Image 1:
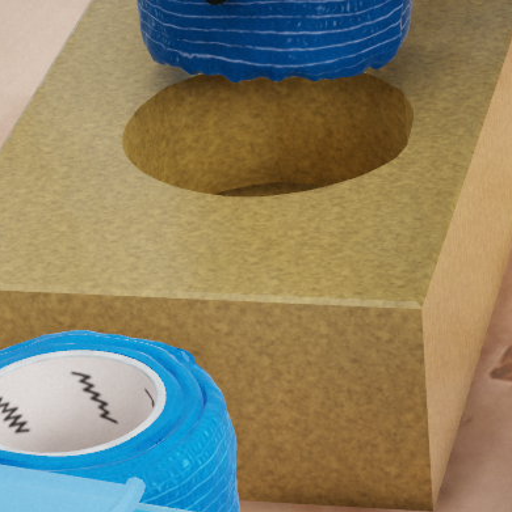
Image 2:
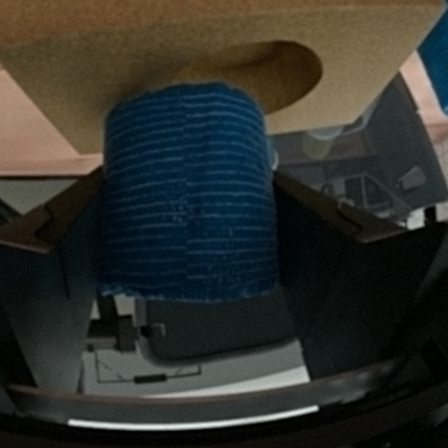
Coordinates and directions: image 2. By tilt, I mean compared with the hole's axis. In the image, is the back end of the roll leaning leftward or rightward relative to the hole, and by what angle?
Leftward, 4°
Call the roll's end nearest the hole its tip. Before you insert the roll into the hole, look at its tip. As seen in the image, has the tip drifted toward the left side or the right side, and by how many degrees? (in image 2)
The right side, 4 degrees
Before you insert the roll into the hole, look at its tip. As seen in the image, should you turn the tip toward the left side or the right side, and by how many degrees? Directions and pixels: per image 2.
The left side, 4 degrees
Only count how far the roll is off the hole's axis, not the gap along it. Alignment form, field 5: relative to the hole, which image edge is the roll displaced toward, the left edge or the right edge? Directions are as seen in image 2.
Left edge
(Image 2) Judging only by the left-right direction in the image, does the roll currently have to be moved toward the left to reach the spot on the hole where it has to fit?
No
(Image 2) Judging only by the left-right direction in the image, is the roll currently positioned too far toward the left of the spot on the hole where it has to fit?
Yes
